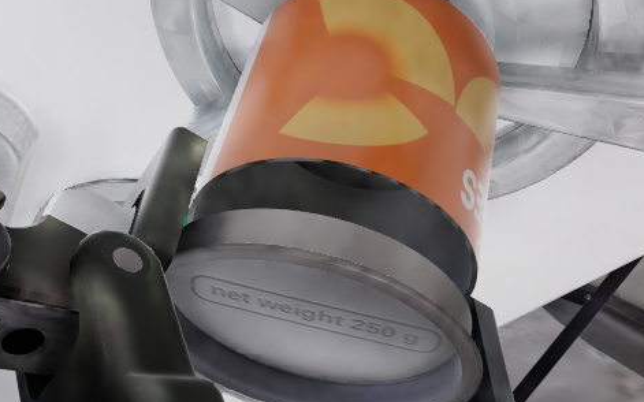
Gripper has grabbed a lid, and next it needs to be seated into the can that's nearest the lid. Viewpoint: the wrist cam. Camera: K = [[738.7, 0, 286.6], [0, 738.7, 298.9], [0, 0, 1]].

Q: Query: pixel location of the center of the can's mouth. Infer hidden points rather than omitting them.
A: [328, 258]
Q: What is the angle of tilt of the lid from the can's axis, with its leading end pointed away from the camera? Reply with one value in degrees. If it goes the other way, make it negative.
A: -1
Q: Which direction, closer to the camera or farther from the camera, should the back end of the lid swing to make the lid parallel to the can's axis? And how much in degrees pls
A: Closer, 1°
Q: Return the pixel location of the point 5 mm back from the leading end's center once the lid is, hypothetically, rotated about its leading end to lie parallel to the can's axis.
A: [305, 331]
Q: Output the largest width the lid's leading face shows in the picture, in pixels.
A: 320 px
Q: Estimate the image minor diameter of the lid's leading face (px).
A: 158 px
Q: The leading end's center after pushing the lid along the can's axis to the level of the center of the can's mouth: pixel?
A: [332, 224]
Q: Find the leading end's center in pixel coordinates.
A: [310, 308]
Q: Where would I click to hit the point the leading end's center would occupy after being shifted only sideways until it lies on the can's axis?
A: [307, 339]
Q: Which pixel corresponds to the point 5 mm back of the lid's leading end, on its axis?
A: [305, 331]
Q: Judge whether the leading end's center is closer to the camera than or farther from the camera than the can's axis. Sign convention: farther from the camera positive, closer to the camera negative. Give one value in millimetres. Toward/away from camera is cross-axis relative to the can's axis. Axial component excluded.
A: -12.7
